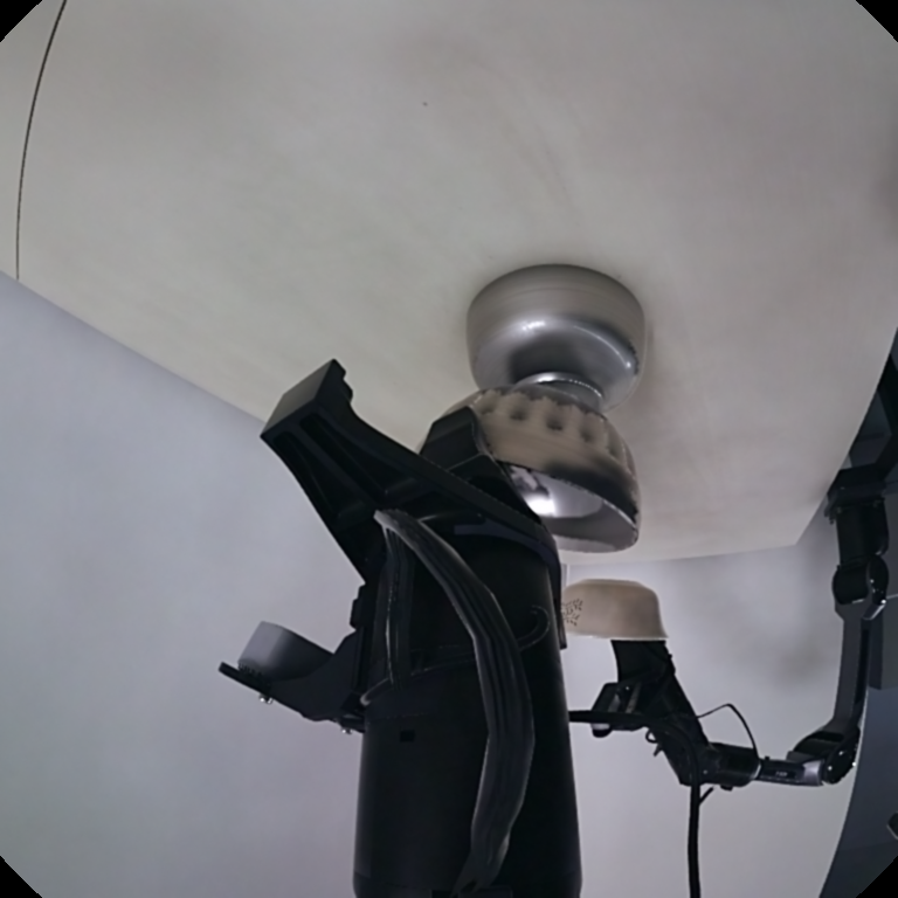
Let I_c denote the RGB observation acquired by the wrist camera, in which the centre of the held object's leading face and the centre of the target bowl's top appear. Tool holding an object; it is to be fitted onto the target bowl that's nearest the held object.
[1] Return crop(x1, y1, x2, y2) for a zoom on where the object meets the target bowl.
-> crop(460, 330, 700, 570)
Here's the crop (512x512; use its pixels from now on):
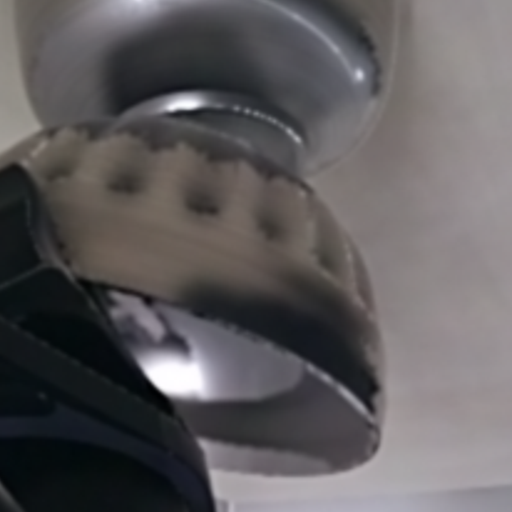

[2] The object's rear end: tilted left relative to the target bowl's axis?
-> Yes

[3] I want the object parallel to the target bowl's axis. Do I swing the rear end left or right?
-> Right

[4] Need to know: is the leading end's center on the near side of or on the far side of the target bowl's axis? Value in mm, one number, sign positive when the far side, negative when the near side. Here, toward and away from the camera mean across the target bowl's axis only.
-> -18.2

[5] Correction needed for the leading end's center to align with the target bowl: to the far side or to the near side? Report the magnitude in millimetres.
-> 18.2 mm to the far side
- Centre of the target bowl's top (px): (206, 164)
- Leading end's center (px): (189, 182)
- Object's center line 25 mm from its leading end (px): (167, 256)
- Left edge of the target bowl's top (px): (105, 163)
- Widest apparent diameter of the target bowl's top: 202 px
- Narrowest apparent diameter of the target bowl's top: 104 px
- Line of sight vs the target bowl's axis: 59 degrees
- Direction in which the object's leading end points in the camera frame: [0.35, -0.87, 0.36]
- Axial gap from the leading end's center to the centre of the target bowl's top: 16.9 mm
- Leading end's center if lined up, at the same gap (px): (206, 211)
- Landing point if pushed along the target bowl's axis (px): (190, 133)
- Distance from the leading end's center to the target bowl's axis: 19.0 mm
